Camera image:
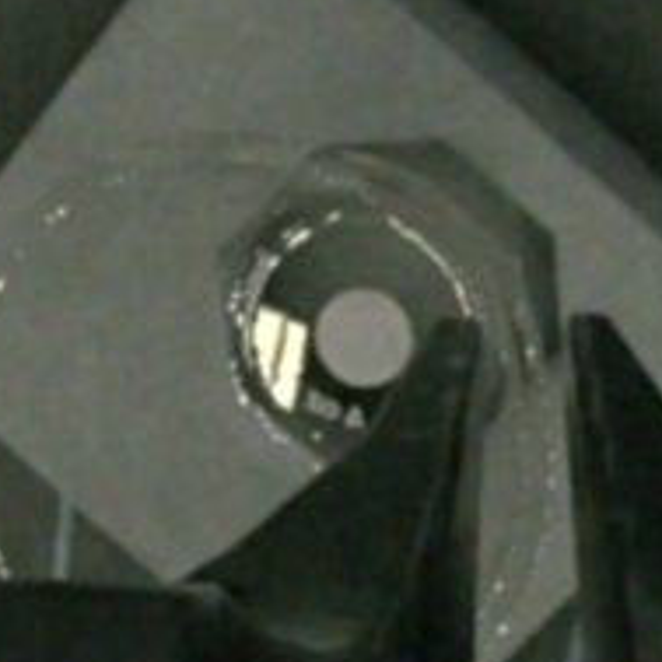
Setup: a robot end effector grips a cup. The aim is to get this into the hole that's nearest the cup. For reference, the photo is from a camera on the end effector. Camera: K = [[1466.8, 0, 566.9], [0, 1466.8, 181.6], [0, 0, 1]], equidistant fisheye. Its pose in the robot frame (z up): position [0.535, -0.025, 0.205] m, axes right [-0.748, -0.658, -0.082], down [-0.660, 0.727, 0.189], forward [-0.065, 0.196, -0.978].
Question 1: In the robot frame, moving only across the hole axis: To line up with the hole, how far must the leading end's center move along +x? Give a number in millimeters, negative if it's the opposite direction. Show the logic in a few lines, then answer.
Move right ≈ 0.8 mm, along [-0.75, -0.66, 0.00]
Move toward the bottom of the picture ≈ -1.1 mm, along [-0.66, 0.75, 0.00]
x: 0.8 × -0.75 + -1.1 × -0.66 = 0.1 mm
Answer: +0.1
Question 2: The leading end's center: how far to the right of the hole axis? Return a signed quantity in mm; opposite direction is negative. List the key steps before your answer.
Leading end at (373, 330), hole at (387, 312)
Gap along the axis ≈ 5.9 mm
Pushed straight in, it lands at (382, 319)
Its miss has a component of 5.3 px left
Scale that way ≈ 6.58 px/mm
Offset = 5.3 / 6.58 = 0.8 mm
Answer: -0.8
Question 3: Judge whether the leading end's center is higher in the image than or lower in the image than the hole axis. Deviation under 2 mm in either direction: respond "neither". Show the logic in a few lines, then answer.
Leading end at (373, 330), hole at (387, 312)
Gap along the axis ≈ 5.9 mm
Pushed straight in, it lands at (382, 319)
Its miss has a component of 7.0 px toward the bottom of the picture
Scale that way ≈ 6.46 px/mm
Offset = 7.0 / 6.46 = 1.1 mm
Answer: neither
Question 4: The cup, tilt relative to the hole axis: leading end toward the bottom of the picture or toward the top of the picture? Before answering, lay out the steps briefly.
Leading end at (373, 330)
50 mm back along its center line: (285, 406)
If it were straight, that would be at (282, 455)
The difference has a component of 48.4 px toward the top of the picture
At about 8.3 px/mm, that's 48.4 / 8.3 = 5.8 mm
Its rear end leans asin(5.8 / 50) = 7° that way, so its leading end points toward the bottom of the picture
Answer: down
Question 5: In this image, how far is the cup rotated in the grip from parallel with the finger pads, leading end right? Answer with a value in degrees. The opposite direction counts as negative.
+5
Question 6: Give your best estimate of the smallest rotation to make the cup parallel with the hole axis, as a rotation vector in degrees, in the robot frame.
[-5, -4, 0]
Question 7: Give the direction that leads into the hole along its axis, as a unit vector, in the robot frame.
[0.00, 0.00, -1.00]
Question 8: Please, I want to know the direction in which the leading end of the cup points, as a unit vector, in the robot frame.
[-0.07, 0.10, -0.99]
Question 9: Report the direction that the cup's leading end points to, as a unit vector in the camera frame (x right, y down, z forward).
[0.07, -0.07, 0.99]
